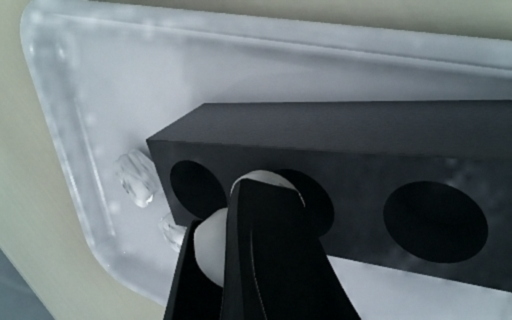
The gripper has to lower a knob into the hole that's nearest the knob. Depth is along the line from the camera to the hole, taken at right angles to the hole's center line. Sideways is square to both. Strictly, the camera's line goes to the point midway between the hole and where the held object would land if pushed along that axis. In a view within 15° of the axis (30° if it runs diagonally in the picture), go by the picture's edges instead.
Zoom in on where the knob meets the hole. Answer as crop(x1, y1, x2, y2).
crop(180, 80, 420, 320)
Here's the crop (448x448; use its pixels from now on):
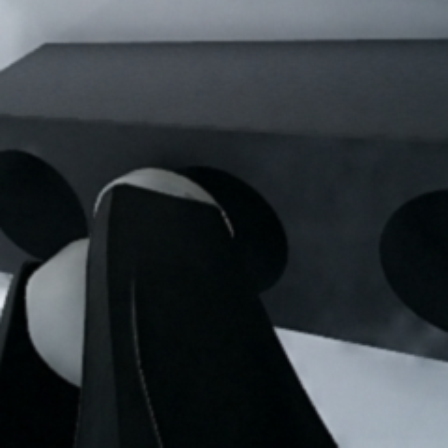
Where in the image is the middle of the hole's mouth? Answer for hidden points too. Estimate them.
(215, 233)
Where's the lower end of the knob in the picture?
(169, 227)
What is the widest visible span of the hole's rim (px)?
155
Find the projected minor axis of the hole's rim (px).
109
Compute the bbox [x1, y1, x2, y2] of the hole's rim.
[149, 166, 288, 296]
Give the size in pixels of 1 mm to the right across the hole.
5.4
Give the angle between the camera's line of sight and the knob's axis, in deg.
47
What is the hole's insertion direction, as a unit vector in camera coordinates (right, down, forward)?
[0.51, -0.47, 0.72]
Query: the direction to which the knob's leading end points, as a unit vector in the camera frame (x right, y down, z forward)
[0.47, -0.51, 0.72]
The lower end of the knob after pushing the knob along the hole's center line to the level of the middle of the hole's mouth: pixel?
(179, 217)
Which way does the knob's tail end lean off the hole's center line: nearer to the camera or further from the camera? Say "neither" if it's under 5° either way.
neither
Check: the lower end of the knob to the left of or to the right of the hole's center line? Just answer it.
left
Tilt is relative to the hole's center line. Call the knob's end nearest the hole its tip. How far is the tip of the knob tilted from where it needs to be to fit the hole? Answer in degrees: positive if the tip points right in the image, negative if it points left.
-3°
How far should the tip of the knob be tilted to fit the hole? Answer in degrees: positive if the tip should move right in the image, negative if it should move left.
+3°
